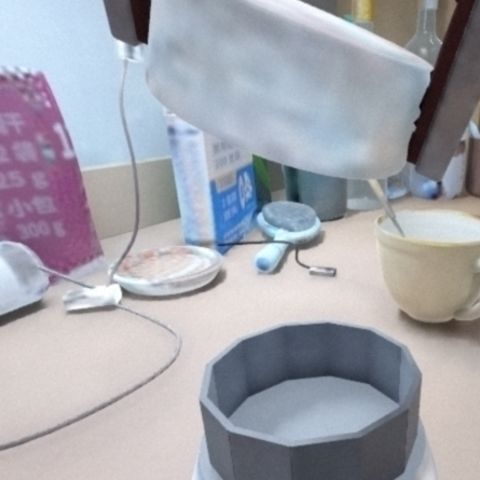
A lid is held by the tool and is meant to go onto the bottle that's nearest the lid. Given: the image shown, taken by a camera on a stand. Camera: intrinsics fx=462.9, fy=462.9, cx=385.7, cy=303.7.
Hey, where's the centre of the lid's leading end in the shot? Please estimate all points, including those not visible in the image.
[286, 122]
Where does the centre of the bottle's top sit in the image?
[313, 370]
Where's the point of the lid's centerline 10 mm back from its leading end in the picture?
[298, 71]
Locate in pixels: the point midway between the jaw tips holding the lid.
[296, 86]
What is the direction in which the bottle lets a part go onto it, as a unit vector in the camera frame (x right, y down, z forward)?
[-0.03, 0.90, 0.43]
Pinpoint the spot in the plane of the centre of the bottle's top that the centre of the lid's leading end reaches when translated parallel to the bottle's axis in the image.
[297, 325]
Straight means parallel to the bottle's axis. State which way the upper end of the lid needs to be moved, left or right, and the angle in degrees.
Left, 17 degrees
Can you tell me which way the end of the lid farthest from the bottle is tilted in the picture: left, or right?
Right
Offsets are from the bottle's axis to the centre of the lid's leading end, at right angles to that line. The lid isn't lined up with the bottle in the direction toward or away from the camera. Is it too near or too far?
Too far
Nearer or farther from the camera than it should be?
farther
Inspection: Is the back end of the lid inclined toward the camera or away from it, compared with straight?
The back end is inclined 11° toward the camera.
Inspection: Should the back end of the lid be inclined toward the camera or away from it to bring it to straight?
The back end should be inclined 11° away from the camera.
